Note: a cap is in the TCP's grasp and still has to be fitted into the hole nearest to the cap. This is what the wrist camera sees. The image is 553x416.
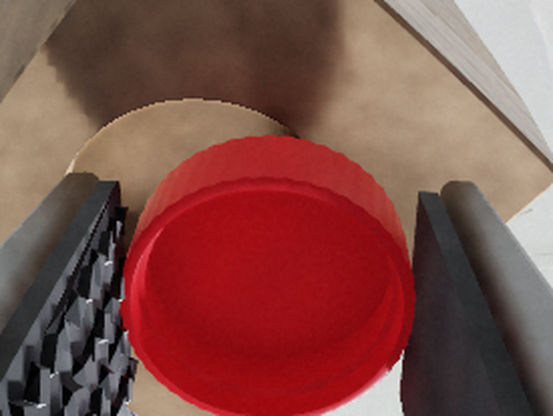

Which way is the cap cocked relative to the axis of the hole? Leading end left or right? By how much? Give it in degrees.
left, 1°
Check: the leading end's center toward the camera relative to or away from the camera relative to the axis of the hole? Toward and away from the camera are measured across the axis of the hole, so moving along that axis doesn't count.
toward
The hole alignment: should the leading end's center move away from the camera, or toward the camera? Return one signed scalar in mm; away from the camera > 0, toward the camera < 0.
3.4
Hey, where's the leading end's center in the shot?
(270, 255)
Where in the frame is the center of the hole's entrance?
(199, 237)
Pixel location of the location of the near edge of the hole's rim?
(220, 101)
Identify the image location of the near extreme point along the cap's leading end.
(295, 132)
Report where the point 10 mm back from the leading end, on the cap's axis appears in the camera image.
(266, 305)
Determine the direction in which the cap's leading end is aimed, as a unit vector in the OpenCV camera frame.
[0.00, -0.61, 0.79]
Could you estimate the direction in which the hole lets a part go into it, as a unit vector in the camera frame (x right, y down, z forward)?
[0.02, -0.62, 0.78]
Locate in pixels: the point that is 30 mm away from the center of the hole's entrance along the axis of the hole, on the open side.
(162, 401)
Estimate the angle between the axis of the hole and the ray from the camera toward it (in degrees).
31°
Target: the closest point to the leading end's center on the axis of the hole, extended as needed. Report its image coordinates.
(192, 268)
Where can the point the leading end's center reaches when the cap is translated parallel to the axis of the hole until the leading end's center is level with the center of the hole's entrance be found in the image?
(273, 225)
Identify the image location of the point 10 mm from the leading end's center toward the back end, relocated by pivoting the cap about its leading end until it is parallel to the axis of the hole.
(265, 306)
